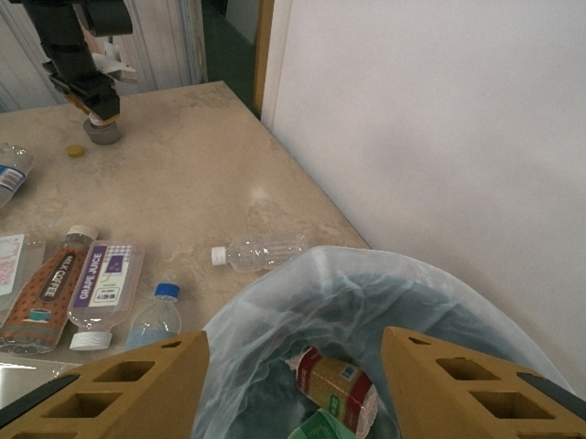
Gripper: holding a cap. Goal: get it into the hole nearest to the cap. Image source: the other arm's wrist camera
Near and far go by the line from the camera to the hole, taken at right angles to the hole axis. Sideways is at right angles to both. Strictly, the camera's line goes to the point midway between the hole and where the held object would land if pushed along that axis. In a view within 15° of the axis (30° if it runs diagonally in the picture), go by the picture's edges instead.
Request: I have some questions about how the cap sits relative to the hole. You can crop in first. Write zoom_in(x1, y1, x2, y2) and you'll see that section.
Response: zoom_in(40, 80, 140, 180)
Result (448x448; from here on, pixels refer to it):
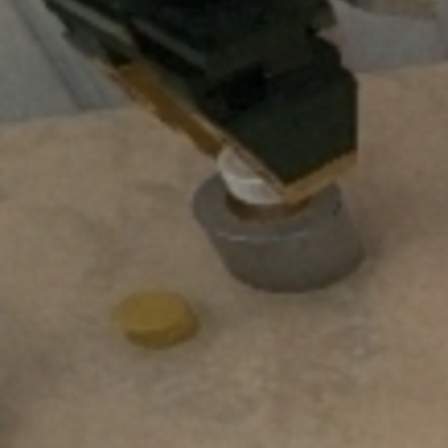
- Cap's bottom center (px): [268, 182]
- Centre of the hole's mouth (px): [267, 199]
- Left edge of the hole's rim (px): [225, 207]
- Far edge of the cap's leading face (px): [257, 161]
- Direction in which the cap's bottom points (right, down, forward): [-0.24, 0.49, 0.84]
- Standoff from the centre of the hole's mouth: 8.9 mm
